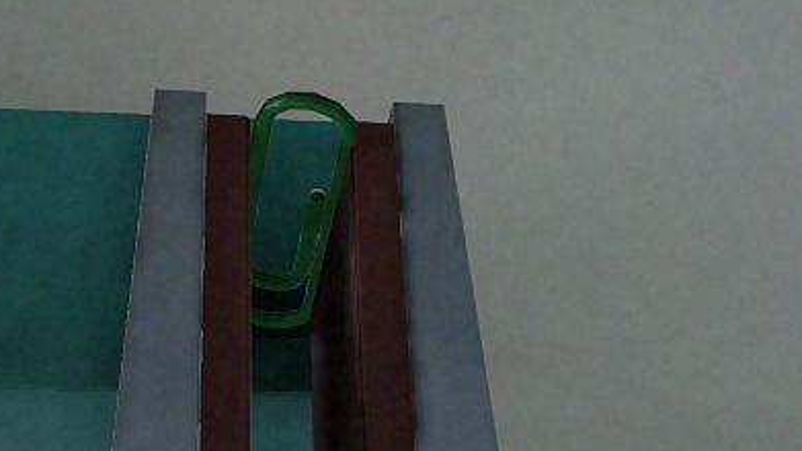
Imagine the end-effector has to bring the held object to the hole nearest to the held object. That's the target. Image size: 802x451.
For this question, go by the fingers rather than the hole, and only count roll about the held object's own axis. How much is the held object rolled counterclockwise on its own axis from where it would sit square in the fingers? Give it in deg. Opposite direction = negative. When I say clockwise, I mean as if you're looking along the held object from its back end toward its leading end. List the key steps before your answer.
Across its leading end, its midline runs from [224, 314] to [298, 330]
Square in the fingers, that would run from [224, 321] to [299, 324]
So it's rolled about 11° clockwise
Answer: -11

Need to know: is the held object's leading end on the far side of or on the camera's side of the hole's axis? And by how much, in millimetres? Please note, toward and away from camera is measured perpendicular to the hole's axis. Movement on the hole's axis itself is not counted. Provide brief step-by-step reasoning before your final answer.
Leading end at [261, 322], hole at [259, 310]
Gap along the axis ≈ 1.1 mm
Pushed straight in, it lands at [260, 329]
Its miss has a component of 18.9 px towards the camera
Scale that way ≈ 10.94 px/mm
Offset = 18.9 / 10.94 = 1.7 mm
Answer: 1.7 mm to the camera's side

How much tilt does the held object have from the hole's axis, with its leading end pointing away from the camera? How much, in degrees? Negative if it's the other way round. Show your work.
Leading end at [261, 322]
30 mm back along its center line: [304, 94]
If it were straight, that would be at [299, 102]
The difference has a component of 8.8 px away from the camera
At about 12.3 px/mm, that's 8.8 / 12.3 = 0.7 mm
Its back end leans asin(0.7 / 30) = 1° that way, so its leading end points towards the camera
Answer: -1

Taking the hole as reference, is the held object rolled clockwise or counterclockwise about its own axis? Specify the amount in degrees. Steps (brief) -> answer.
Across its leading end, its midline runs from [224, 314] to [298, 330]
Matched to the hole, that would run from [224, 321] to [299, 324]
So it's rolled about 12° clockwise
Answer: 12° clockwise

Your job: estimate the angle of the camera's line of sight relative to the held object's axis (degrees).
30

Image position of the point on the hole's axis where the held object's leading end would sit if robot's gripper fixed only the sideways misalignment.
[260, 303]
